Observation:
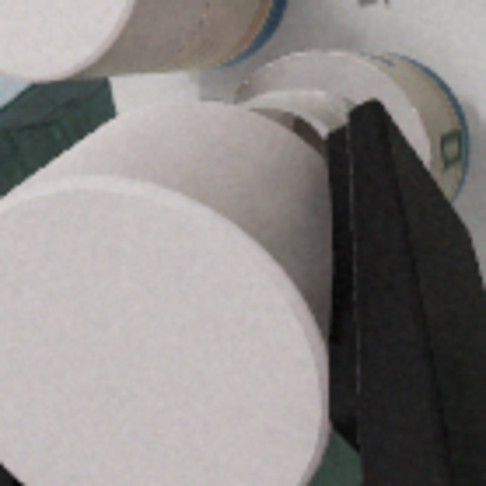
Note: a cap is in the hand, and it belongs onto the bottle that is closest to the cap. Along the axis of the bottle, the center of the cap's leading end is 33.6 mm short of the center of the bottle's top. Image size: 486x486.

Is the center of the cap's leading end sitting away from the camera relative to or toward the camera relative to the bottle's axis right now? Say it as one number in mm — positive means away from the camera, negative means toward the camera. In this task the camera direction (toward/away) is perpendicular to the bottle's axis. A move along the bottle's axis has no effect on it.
-3.5

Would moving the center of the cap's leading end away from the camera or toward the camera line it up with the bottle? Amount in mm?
away, 3.5 mm

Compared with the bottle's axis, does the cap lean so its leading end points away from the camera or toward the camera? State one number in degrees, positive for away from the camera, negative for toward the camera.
3

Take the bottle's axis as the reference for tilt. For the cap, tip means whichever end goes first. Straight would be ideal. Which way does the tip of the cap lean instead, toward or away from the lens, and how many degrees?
Away from the lens, 3°

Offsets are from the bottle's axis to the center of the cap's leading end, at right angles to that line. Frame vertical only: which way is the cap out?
Toward the bottom

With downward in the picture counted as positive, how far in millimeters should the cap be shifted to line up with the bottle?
-6.7 mm

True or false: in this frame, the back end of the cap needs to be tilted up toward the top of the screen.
True

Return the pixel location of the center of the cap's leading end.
[203, 266]

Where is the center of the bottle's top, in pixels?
[266, 184]

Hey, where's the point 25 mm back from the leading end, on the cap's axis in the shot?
[124, 375]

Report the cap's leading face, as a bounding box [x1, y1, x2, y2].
[49, 98, 375, 410]

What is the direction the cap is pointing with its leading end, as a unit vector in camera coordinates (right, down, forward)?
[0.27, -0.42, 0.87]

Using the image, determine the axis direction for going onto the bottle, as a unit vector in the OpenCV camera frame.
[0.41, -0.23, 0.88]

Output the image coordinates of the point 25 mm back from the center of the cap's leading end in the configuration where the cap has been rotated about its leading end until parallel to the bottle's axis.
[86, 323]

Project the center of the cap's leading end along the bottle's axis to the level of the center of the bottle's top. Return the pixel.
[303, 217]

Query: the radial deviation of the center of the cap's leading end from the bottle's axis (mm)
7.5 mm
